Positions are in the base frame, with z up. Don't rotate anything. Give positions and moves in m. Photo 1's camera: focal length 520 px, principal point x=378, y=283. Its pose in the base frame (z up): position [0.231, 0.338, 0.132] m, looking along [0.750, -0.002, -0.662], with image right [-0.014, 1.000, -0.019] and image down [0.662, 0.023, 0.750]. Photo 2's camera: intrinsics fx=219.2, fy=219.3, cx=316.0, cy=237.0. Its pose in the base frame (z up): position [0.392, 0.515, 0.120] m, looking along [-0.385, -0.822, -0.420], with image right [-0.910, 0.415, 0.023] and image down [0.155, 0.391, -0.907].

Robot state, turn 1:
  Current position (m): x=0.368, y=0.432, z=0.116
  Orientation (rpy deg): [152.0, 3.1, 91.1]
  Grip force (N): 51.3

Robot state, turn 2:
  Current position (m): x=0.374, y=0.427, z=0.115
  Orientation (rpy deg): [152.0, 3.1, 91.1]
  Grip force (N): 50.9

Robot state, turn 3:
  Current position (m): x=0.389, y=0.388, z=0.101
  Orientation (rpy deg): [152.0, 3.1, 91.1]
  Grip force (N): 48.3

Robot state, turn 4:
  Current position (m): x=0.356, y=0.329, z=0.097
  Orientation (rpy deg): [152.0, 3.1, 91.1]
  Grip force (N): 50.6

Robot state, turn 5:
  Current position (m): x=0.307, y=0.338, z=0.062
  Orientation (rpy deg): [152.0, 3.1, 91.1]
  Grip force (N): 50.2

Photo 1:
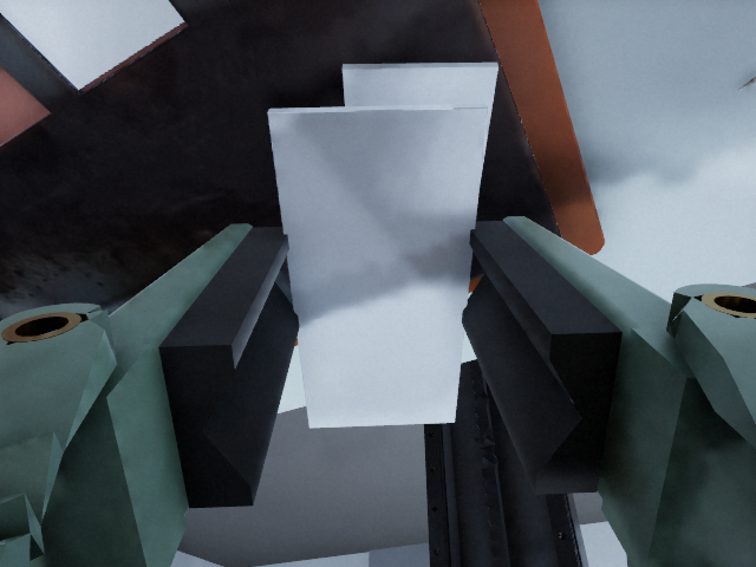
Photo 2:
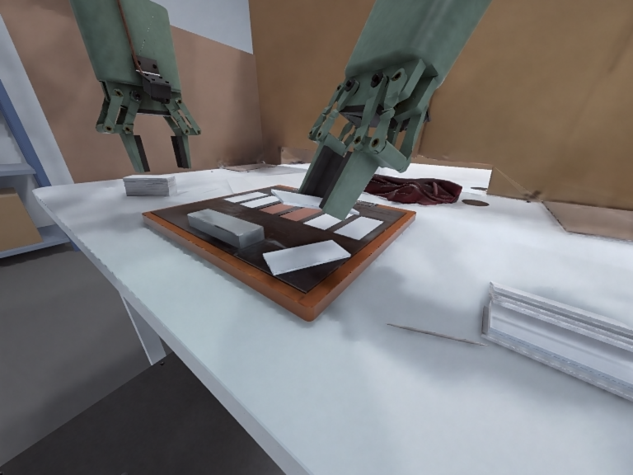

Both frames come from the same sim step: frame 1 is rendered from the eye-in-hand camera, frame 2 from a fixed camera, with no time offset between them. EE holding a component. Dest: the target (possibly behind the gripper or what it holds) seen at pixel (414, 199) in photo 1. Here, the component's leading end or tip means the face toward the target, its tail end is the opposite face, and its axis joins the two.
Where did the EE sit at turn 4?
x=0.356, y=0.329, z=0.097

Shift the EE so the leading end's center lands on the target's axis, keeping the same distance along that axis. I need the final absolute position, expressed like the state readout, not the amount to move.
x=0.319, y=0.347, z=0.062

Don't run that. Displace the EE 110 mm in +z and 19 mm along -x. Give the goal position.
x=0.288, y=0.338, z=0.172
